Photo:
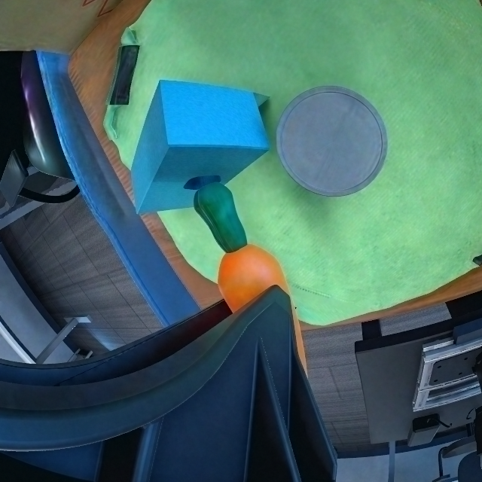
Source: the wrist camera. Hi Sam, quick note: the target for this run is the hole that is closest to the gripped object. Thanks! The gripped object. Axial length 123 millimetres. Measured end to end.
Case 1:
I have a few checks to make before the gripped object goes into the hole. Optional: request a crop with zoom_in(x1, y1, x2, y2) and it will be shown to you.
zoom_in(110, 120, 330, 340)
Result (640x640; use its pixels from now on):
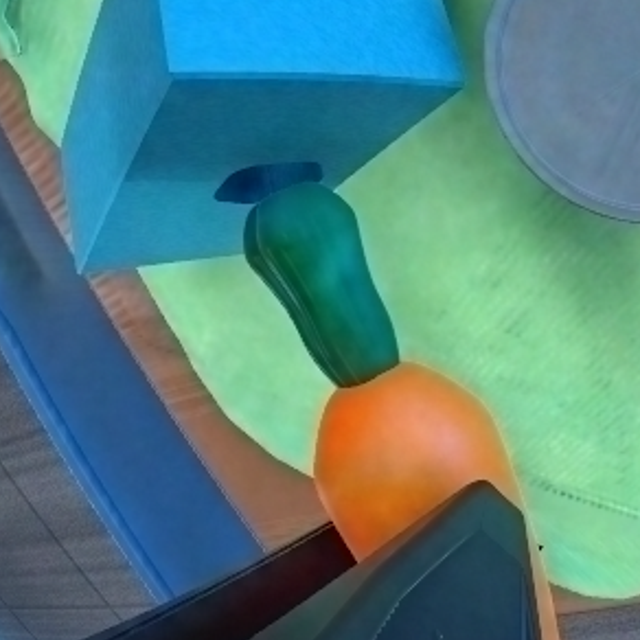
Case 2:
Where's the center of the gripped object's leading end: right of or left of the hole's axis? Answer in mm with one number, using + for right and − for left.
1.4
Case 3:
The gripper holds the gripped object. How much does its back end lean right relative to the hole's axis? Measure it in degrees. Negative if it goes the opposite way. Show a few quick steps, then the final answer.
Leading end at (279, 192)
50 mm back along its center line: (420, 491)
If it were straight, that would be at (355, 528)
The difference has a component of 74.5 px right
At about 6.74 px/mm, that's 74.5 / 6.74 = 11.1 mm
Its back end leans asin(11.1 / 50) = 13° that way, so its leading end points left
Answer: 13
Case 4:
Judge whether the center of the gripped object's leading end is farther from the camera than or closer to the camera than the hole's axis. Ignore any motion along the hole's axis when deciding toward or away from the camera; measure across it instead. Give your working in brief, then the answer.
Leading end at (279, 192), hole at (268, 183)
Gap along the axis ≈ 5.7 mm
Pushed straight in, it lands at (272, 157)
Its miss has a component of 24.2 px closer to the camera
Scale that way ≈ 2.13 px/mm
Offset = 24.2 / 2.13 = 11.4 mm
Answer: closer
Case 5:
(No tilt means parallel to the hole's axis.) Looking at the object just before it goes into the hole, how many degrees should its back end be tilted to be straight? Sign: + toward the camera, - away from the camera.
+10°
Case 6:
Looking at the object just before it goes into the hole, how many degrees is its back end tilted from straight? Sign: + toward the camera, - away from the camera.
-10°
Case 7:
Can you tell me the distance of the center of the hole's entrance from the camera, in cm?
12.1 cm
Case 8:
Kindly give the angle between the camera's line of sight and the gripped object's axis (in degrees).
82°
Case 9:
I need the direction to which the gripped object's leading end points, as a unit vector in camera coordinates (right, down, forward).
[-0.42, -0.90, -0.12]
